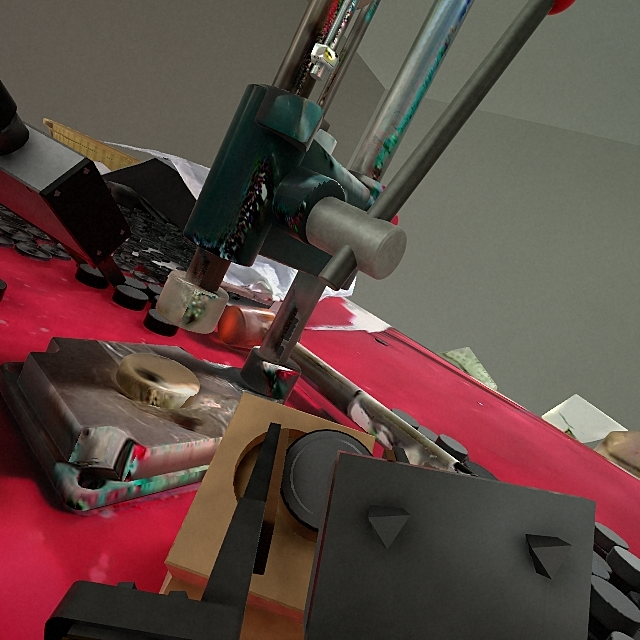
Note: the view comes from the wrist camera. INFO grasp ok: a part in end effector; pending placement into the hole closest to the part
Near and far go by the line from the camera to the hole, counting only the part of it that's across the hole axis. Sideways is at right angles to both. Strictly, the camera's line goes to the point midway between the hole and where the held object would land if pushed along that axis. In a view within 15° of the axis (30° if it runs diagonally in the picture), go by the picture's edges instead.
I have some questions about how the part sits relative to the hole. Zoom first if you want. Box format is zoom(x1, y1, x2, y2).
zoom(150, 350, 430, 630)
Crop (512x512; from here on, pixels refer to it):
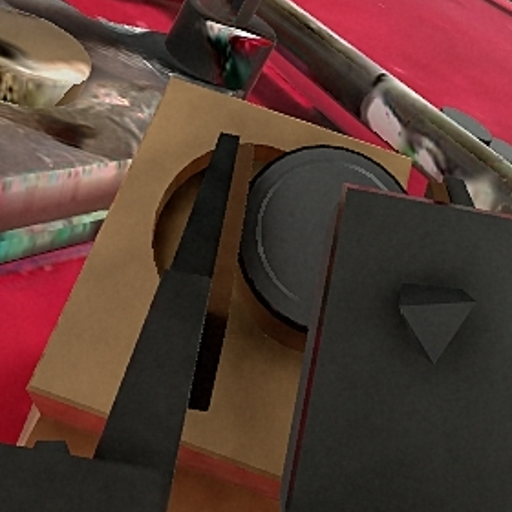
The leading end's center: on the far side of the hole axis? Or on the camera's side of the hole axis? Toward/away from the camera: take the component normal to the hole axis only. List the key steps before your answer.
Leading end at (317, 259), hole at (249, 233)
Gap along the axis ≈ 5.5 mm
Pushed straight in, it lands at (313, 267)
Its miss has a component of 3.3 px towards the camera
Scale that way ≈ 5.03 px/mm
Offset = 3.3 / 5.03 = 0.7 mm
=> camera's side
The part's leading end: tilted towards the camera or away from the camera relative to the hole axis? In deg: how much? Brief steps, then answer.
If it were straight, the part would be seen about 20° from end-on
It's seen about 21° from end-on
Its back end leans 21 - 20 = 1° away from the camera, so its leading end points towards the camera
=> towards, 1°
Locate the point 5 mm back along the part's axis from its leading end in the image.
(322, 250)
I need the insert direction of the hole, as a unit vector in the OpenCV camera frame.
[-0.17, 0.62, 0.76]
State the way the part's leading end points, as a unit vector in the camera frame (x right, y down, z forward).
[-0.16, 0.64, 0.75]
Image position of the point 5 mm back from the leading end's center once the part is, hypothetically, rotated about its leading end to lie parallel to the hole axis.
(322, 250)
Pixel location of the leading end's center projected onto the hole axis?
(252, 223)
